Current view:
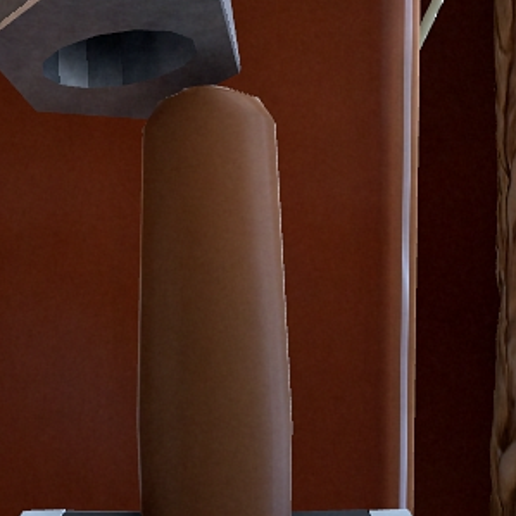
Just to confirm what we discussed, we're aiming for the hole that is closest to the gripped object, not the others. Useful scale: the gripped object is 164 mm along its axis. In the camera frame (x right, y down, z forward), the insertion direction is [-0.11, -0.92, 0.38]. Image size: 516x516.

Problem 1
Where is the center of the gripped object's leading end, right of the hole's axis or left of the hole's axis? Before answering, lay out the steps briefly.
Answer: Leading end at (207,96), hole at (117,60)
Gap along the axis ≈ 3.4 mm
Pushed straight in, it lands at (204,72)
Its miss has a component of 85.1 px right
Scale that way ≈ 8.11 px/mm
Offset = 85.1 / 8.11 = 10.5 mm
Answer: right
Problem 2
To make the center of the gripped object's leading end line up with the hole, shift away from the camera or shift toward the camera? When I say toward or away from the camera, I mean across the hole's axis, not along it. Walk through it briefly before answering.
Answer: Leading end at (207,96), hole at (117,60)
Gap along the axis ≈ 3.4 mm
Pushed straight in, it lands at (204,72)
Its miss has a component of 19.7 px away from the camera
Scale that way ≈ 4.41 px/mm
Offset = 19.7 / 4.41 = 4.5 mm
Answer: toward
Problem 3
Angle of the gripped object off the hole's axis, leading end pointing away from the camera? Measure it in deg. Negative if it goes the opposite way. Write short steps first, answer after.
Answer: If it were straight, the gripped object would be seen about 60° from end-on
It's seen about 76° from end-on
Its back end leans 76 - 60 = 16° away from the camera, so its leading end points toward the camera
Answer: -16
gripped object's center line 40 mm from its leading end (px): (212,427)
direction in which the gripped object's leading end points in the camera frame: [-0.02, -0.99, 0.12]
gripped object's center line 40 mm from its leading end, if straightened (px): (249,434)
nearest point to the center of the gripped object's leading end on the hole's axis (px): (119,85)
